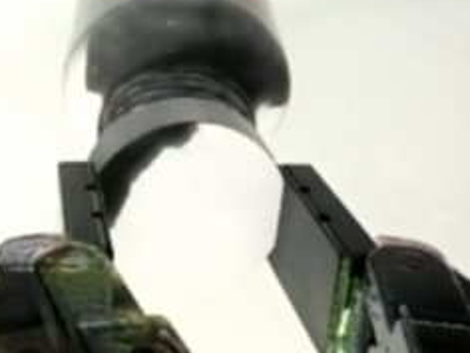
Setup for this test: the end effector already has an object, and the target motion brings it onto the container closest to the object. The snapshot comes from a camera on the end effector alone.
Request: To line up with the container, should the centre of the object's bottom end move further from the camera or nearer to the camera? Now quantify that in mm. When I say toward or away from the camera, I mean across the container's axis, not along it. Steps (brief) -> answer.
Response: Leading end at [176, 187], container at [176, 162]
Gap along the axis ≈ 14.2 mm
Pushed straight on, it lands at [175, 145]
Its miss has a component of 16.9 px nearer to the camera
Scale that way ≈ 3.52 px/mm
Offset = 16.9 / 3.52 = 4.8 mm
Answer: 4.8 mm further
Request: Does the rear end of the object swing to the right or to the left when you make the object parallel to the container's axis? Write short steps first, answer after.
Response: Leading end at [176, 187]
10 mm back along its center line: [185, 210]
If it were straight, that would be at [178, 220]
The difference has a component of 7.9 px to the right
At about 5.15 px/mm, that's 7.9 / 5.15 = 1.5 mm
Its rear end leans asin(1.5 / 10) = 9° that way, so its leading end points to the left
Answer: left
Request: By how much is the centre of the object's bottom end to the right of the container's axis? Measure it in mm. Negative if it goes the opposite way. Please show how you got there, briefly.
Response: Leading end at [176, 187], container at [176, 162]
Gap along the axis ≈ 14.2 mm
Pushed straight on, it lands at [175, 145]
Its miss has a component of 0.9 px to the left
Scale that way ≈ 4.55 px/mm
Offset = 0.9 / 4.55 = 0.2 mm
Answer: -0.2
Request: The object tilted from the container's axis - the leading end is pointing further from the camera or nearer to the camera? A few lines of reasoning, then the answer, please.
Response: Leading end at [176, 187]
10 mm back along its center line: [185, 210]
If it were straight, that would be at [178, 220]
The difference has a component of 7.8 px nearer to the camera
At about 3.76 px/mm, that's 7.8 / 3.76 = 2.1 mm
Its rear end leans asin(2.1 / 10) = 12° that way, so its leading end points further from the camera
Answer: further
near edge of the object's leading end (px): [169, 98]
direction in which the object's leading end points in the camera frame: [-0.01, -0.39, 0.92]
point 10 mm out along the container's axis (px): [177, 191]
